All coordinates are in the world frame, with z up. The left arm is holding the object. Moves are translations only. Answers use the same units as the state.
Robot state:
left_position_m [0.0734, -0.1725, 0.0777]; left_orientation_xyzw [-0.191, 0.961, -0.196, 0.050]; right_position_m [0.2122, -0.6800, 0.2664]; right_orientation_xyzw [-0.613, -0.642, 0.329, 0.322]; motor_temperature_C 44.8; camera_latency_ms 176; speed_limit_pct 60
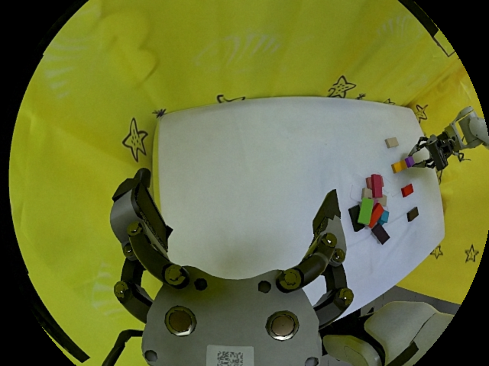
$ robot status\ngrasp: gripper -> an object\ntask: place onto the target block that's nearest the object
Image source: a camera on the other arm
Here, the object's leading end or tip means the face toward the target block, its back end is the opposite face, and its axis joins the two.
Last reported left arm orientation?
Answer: [-0.191, 0.961, -0.196, 0.050]
